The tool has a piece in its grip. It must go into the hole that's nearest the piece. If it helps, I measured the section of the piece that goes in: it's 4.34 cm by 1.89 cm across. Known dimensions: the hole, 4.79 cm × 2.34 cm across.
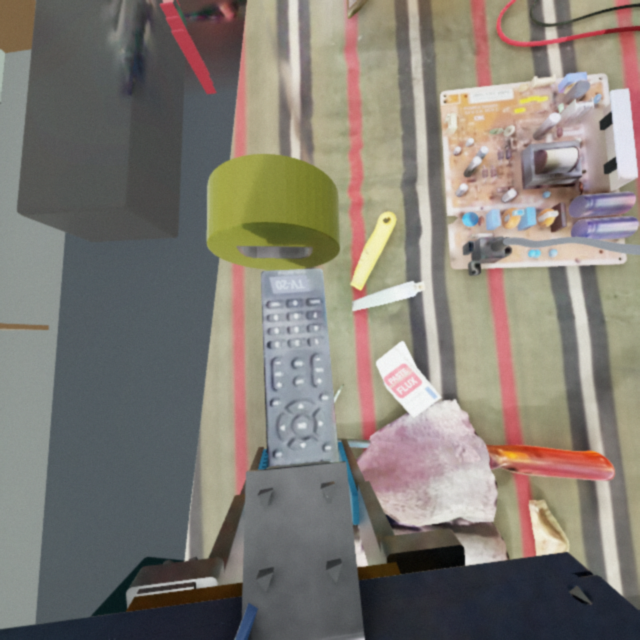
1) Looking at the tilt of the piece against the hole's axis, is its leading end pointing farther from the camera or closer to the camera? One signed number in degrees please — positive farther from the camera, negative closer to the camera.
+3
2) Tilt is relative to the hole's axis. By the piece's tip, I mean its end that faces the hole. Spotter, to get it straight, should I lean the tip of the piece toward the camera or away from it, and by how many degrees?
Toward the camera, 3°
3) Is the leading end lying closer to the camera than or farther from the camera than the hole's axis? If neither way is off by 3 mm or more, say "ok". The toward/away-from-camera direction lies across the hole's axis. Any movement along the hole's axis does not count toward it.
closer
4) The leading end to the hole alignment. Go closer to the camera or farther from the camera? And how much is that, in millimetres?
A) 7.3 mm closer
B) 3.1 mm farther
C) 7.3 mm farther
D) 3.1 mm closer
C
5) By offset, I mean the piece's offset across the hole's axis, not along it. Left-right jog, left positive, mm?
11.4 mm
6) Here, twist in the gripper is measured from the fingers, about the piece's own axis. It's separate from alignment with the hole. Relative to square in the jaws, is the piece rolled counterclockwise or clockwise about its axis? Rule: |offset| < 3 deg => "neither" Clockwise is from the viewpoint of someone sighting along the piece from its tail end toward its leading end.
neither
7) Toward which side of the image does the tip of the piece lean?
Left
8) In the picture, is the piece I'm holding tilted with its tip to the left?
Yes
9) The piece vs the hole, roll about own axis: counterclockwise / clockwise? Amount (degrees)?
0 deg
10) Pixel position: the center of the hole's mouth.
(276, 252)
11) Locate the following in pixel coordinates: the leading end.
(292, 273)
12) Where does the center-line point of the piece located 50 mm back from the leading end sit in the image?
(296, 342)
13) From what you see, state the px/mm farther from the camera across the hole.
0.5
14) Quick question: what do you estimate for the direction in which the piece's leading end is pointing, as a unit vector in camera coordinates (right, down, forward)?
[-0.07, -0.99, 0.11]
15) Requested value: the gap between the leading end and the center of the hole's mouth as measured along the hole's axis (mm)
17.6 mm
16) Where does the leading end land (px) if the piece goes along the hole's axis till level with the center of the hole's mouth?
(291, 249)
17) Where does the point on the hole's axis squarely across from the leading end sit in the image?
(276, 275)
